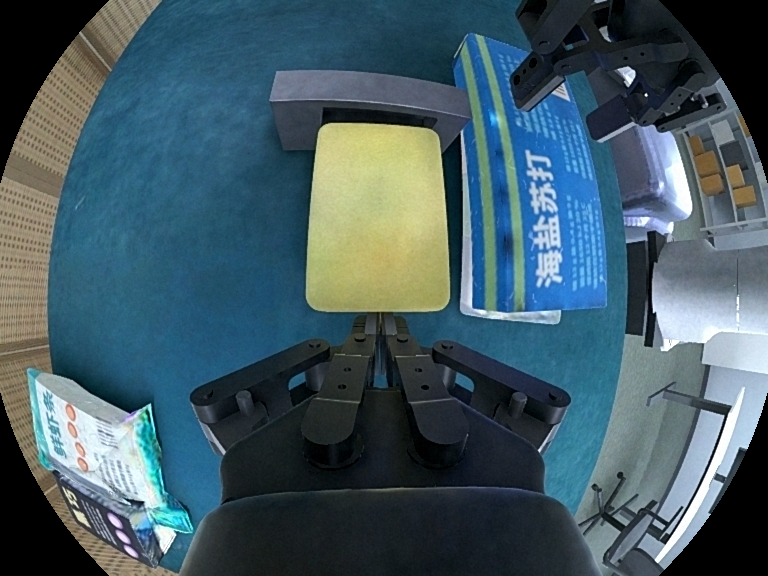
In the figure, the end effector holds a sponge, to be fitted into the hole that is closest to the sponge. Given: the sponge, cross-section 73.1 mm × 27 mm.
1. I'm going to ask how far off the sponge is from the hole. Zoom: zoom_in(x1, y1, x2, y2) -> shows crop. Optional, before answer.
zoom_in(180, 10, 490, 320)
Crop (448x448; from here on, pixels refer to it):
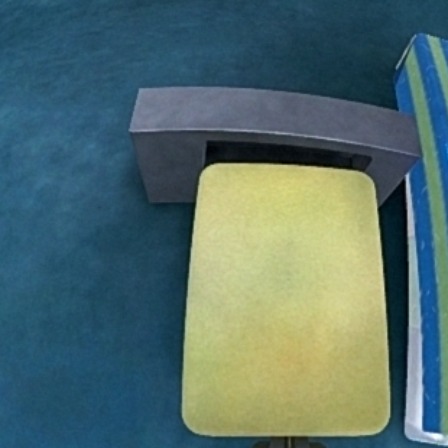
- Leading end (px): [286, 181]
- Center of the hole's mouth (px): [285, 163]
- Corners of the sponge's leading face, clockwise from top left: [209, 161], [366, 170], [352, 203], [213, 196]
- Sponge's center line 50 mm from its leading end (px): [285, 281]
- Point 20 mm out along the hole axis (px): [285, 198]
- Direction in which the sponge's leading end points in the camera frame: [0.00, -0.99, 0.10]
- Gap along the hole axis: 13 mm
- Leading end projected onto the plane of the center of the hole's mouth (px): [286, 159]
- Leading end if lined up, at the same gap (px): [285, 185]
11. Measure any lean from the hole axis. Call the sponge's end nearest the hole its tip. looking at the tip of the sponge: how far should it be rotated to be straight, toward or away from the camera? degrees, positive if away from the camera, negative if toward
-5.1°
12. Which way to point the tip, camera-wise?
Toward the camera.
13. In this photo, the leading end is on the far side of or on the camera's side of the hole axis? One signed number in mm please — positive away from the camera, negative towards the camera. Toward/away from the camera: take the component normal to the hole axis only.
-4
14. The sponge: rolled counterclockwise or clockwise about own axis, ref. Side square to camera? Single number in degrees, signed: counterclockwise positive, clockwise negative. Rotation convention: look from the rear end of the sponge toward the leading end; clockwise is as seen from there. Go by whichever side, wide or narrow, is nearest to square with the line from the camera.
-4.7
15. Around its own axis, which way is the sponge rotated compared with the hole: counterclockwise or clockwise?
Counterclockwise
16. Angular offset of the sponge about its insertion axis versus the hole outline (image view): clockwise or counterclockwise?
counterclockwise
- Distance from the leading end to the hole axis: 4 mm
